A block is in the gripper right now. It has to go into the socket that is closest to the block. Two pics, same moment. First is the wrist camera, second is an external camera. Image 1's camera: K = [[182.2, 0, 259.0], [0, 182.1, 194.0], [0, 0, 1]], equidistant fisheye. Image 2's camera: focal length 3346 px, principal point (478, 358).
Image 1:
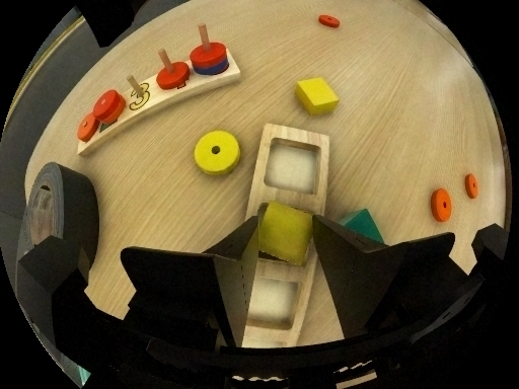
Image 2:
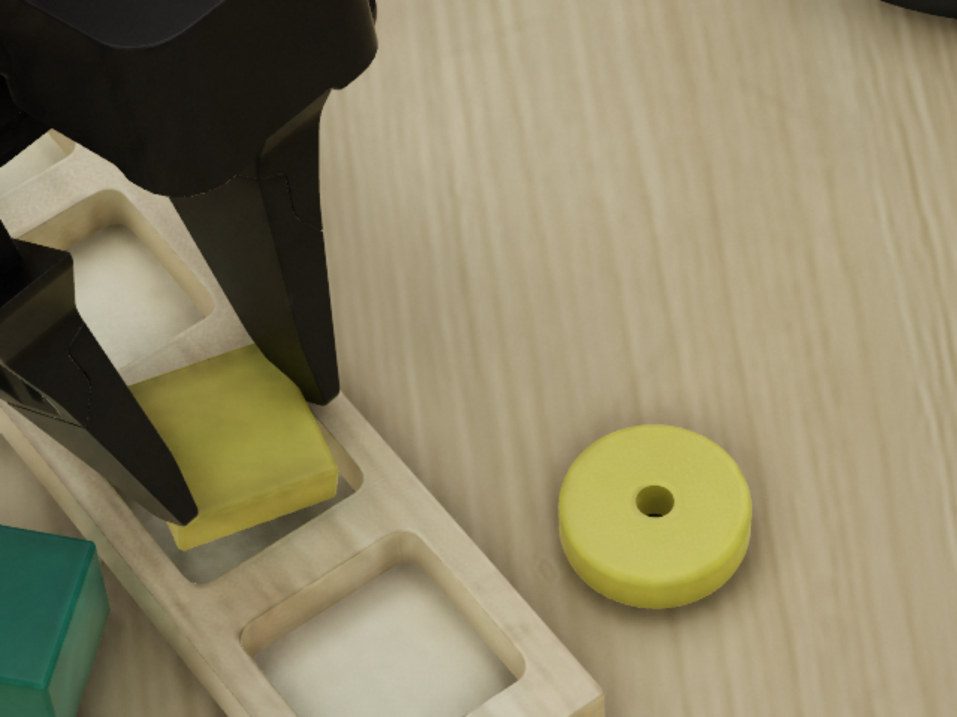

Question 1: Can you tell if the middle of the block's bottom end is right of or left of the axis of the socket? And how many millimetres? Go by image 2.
Right, 0.4 mm
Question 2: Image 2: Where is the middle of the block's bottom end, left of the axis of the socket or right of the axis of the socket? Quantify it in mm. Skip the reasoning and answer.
Right, 0.4 mm
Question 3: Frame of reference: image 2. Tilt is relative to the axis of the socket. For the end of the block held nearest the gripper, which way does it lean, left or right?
right
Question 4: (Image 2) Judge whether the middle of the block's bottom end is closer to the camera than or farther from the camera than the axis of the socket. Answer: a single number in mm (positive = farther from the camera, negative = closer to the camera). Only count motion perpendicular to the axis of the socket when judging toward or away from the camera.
-0.6
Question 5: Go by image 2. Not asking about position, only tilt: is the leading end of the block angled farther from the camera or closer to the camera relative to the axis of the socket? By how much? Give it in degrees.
Farther, 6°
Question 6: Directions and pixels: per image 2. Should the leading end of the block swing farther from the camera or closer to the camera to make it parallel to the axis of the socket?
Closer
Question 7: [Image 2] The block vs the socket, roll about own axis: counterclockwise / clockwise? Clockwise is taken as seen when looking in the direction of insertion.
Clockwise
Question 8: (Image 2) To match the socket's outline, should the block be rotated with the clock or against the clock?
against
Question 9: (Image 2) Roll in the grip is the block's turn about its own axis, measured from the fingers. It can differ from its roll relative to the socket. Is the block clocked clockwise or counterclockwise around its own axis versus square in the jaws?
Clockwise
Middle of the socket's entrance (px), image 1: (283, 235)
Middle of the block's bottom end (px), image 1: (283, 234)
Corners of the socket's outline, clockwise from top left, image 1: (259, 201), (315, 211), (306, 267), (248, 258)
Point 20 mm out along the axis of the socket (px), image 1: (287, 235)
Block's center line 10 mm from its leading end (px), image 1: (285, 232)
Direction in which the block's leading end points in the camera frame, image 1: [0.03, 0.33, 0.94]
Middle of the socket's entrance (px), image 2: (226, 465)
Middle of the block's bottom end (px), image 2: (227, 457)
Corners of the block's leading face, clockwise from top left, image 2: (117, 416), (272, 362), (338, 498), (179, 554)
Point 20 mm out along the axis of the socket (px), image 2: (216, 405)
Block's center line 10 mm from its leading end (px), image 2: (228, 431)
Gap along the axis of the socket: 3.6 mm
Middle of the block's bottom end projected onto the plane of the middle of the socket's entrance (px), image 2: (228, 467)
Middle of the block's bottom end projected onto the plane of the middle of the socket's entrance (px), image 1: (283, 233)
